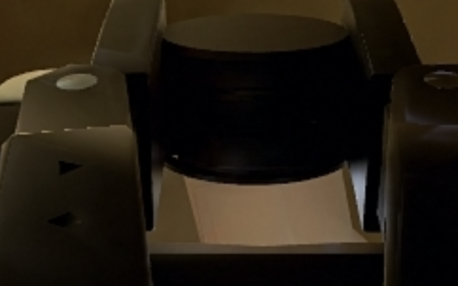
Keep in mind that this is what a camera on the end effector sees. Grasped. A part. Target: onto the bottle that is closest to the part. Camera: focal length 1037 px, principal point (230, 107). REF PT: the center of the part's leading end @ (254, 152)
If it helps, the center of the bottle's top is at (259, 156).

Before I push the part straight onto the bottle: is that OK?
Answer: Not yet. Tilt the part's back end 12° left and 7° to the near side, pivoting on its bottom. Move the part 0.7 mm right and 6.7 mm to the far side. Then slide it straight on.

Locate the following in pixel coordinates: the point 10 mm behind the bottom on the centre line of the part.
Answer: (254, 89)

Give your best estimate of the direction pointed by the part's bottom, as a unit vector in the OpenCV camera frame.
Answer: [0.01, 0.96, 0.27]

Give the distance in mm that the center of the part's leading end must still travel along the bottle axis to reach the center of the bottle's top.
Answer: 4.2 mm

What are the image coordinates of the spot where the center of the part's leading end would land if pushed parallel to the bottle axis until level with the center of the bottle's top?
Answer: (259, 176)

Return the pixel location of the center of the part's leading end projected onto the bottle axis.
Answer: (254, 133)
